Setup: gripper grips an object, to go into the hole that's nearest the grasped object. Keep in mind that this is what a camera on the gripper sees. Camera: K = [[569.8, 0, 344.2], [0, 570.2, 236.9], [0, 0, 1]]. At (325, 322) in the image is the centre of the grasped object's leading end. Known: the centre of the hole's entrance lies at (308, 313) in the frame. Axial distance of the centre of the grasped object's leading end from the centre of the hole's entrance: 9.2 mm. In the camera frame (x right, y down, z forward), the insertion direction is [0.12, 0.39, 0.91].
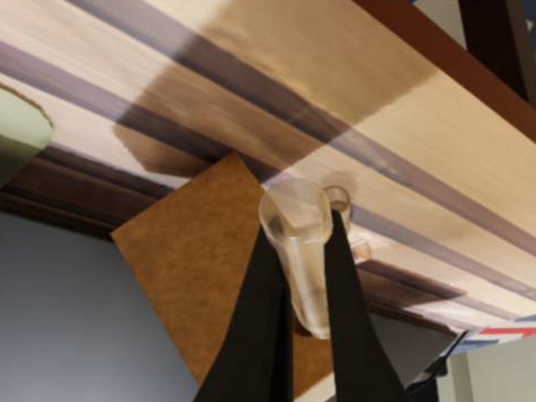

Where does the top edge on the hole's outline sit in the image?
(308, 291)
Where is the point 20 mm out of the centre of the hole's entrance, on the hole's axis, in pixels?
(295, 295)
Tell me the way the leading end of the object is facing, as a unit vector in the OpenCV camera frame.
[0.05, 0.47, 0.88]
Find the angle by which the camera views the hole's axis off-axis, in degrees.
18.7
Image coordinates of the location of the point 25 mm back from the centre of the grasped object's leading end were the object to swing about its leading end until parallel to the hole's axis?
(310, 298)
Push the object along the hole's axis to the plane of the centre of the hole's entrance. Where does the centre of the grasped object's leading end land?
(329, 329)
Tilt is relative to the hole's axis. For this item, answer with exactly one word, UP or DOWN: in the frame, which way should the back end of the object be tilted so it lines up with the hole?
DOWN
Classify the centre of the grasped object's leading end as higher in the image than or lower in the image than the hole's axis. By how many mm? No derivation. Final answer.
5 mm lower
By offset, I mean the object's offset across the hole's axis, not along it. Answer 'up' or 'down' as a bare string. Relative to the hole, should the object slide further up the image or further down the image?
up
